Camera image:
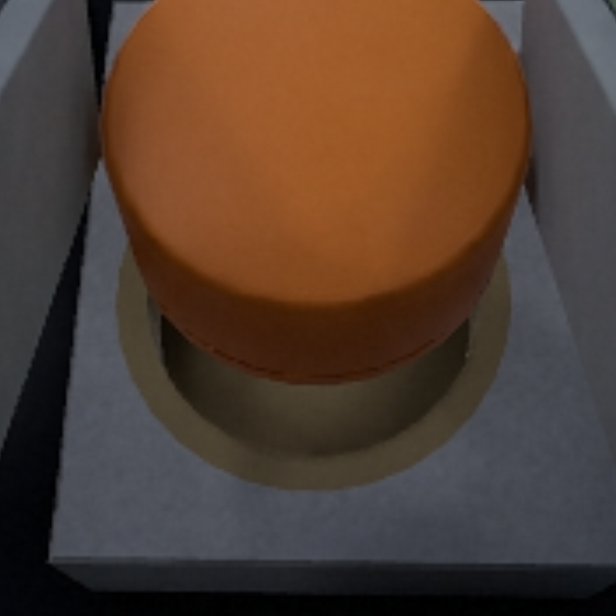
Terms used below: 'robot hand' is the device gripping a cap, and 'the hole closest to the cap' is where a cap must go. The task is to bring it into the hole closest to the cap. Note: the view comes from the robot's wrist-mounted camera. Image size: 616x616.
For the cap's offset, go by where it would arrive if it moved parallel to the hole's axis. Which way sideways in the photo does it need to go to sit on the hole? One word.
left
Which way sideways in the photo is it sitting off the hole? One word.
right
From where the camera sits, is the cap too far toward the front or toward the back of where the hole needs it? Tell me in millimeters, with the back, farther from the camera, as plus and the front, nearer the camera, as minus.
-3.9 mm
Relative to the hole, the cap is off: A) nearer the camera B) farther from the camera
A
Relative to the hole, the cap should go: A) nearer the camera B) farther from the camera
B
